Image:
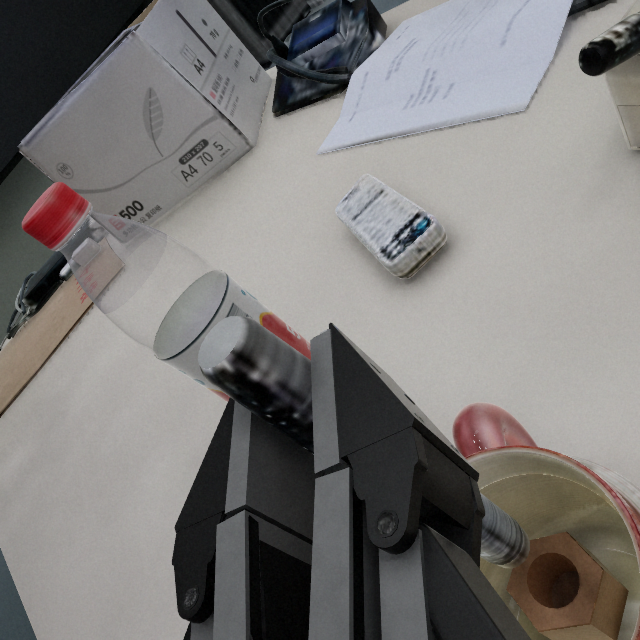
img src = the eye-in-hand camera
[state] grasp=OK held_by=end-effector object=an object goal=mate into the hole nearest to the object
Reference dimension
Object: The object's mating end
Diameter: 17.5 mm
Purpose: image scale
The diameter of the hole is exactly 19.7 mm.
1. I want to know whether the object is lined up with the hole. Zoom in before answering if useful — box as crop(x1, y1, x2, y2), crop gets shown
crop(460, 500, 600, 640)
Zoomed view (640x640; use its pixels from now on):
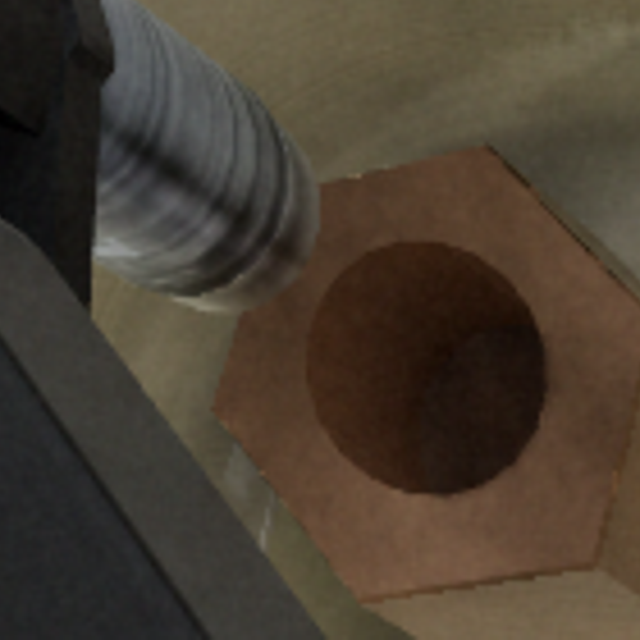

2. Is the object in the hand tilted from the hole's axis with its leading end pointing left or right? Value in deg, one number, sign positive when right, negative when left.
-1.0

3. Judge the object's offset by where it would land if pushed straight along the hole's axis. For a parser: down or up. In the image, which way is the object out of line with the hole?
up

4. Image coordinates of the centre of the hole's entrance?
[422, 364]

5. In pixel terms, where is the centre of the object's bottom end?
[231, 214]

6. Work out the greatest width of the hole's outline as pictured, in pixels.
257 px

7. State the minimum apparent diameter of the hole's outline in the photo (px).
236 px

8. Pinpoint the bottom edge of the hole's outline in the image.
[459, 494]

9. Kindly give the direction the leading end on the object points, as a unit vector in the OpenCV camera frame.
[0.62, 0.53, 0.57]

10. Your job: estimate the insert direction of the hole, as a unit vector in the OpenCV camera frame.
[0.64, 0.55, 0.54]

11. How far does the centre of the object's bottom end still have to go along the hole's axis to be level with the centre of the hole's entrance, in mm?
22.9 mm

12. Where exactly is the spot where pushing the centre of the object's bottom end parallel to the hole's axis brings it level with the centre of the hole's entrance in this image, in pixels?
[355, 303]

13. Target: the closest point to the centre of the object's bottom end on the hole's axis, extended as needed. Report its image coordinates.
[299, 276]

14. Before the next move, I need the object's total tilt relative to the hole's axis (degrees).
2.2°
